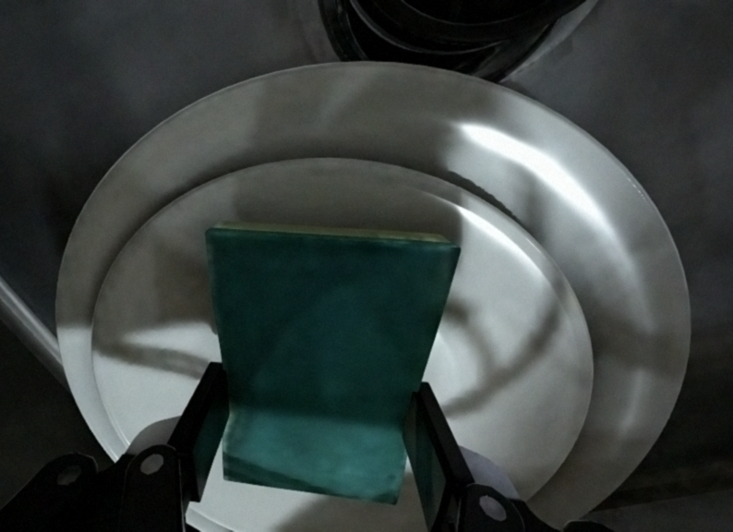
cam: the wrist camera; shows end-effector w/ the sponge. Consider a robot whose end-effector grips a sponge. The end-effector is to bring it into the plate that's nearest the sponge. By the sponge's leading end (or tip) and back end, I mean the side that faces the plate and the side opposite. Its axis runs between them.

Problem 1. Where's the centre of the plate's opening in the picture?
(317, 413)
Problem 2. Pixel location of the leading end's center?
(316, 365)
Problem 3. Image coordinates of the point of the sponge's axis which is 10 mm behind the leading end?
(316, 383)
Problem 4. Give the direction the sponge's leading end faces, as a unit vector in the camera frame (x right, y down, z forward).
[0.09, -0.37, 0.92]
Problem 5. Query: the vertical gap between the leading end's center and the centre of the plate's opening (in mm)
4 mm
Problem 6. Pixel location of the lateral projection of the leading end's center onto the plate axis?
(317, 420)
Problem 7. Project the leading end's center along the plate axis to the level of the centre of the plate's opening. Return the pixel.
(317, 360)
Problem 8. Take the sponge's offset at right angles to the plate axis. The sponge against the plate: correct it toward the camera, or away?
away
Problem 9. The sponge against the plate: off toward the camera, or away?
toward the camera
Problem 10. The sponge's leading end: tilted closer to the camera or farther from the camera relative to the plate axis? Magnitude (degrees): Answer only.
Closer, 1 deg
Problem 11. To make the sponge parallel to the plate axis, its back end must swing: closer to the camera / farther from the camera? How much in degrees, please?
Closer, 1 deg
